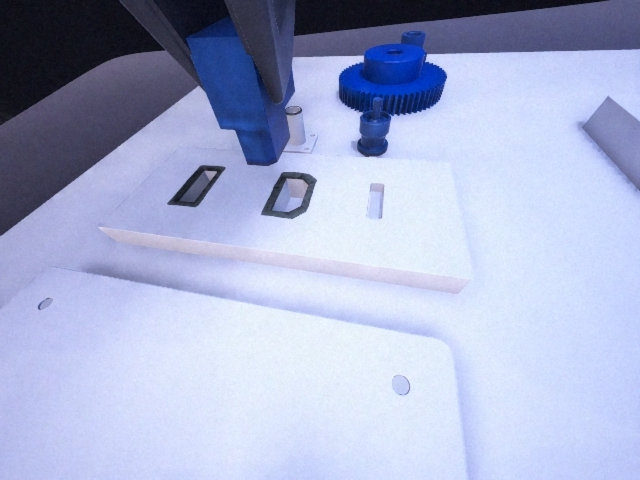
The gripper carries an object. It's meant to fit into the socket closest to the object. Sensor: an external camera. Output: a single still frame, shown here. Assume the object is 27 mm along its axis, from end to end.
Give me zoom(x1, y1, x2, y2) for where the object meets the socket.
zoom(140, 0, 430, 290)
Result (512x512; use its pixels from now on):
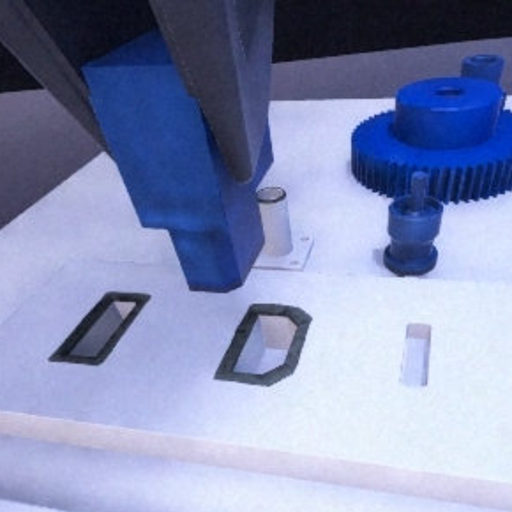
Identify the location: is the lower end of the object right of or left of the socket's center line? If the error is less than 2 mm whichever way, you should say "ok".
Left
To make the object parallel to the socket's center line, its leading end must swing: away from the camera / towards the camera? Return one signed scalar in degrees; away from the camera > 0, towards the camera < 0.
-1
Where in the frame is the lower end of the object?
[231, 261]
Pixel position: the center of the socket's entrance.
[267, 341]
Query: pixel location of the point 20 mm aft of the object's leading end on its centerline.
[194, 113]
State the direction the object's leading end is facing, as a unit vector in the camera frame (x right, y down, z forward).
[0.06, 0.60, 0.80]
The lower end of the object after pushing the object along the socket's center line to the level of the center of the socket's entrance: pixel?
[253, 345]
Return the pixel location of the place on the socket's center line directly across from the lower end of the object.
[249, 257]
